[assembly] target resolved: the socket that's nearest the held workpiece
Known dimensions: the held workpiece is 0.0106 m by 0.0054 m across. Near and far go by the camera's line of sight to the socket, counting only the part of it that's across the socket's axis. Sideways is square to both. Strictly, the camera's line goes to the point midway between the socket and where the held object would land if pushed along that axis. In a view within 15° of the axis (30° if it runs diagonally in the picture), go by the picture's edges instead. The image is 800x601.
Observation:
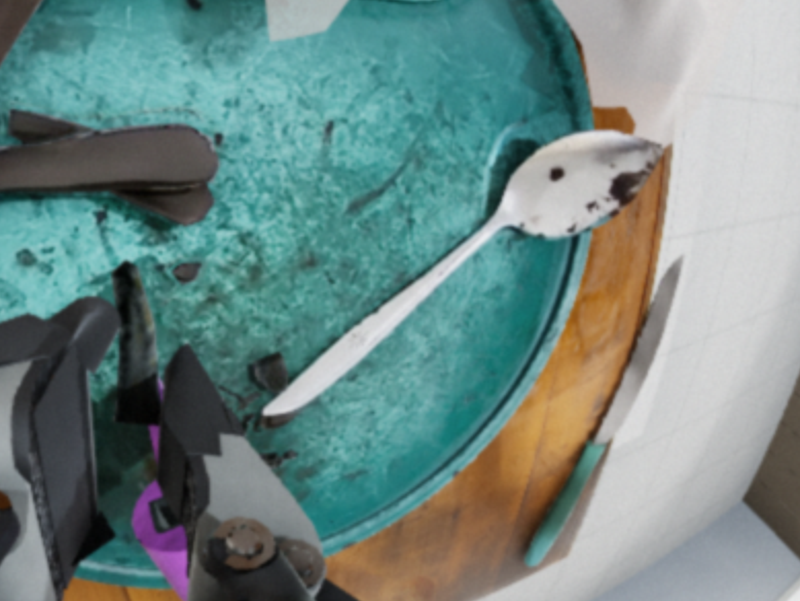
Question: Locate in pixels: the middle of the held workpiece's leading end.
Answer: (137, 419)
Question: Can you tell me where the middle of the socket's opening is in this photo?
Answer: (185, 504)
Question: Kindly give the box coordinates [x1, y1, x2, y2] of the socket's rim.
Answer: [155, 480, 215, 527]
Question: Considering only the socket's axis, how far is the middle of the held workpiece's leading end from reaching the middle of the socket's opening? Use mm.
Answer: 30.4 mm
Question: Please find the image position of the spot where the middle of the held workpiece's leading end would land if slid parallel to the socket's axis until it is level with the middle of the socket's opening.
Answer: (185, 503)
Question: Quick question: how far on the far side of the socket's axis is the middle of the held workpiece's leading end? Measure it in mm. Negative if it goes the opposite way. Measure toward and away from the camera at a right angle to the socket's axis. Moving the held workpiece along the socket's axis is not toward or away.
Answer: +0.4
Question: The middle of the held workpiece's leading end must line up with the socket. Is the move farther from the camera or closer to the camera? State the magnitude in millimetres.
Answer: Closer, 0.4 mm
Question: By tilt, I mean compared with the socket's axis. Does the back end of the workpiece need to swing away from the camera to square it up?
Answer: Yes
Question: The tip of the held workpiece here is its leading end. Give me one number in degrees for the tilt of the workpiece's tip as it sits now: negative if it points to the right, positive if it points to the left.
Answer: +18°
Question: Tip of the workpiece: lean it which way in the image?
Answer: Right
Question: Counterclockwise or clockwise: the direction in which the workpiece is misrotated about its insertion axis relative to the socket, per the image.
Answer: clockwise
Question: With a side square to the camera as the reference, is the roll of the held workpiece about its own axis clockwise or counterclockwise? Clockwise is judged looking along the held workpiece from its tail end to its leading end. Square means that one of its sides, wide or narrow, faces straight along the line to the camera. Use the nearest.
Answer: Clockwise
